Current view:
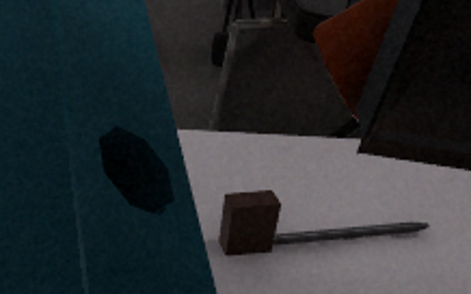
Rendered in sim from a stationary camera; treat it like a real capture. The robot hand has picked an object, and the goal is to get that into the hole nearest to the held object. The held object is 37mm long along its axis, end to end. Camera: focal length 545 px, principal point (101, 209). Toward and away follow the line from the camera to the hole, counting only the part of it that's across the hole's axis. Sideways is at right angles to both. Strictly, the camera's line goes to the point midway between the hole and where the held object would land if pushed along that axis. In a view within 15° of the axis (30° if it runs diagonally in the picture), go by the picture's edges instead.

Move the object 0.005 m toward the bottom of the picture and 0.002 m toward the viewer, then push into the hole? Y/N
No. That move goes the wrong way. Swing the object's back end 8.2° toward the top of the picture and 6.1° toward the viewer, pivoting on its leading end. Move the object 0.005 m toward the top of the picture and 0.002 m toward the viewer. Then slide it straight in.
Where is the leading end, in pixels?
(336, 75)
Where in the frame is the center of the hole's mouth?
(137, 169)
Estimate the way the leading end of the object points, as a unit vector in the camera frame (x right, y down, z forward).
[-0.77, 0.38, 0.52]
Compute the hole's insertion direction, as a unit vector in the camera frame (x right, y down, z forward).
[-0.64, 0.46, 0.61]
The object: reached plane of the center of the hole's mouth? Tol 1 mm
No
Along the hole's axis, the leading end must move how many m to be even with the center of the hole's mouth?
0.029 m
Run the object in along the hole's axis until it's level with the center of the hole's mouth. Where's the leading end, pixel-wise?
(163, 192)
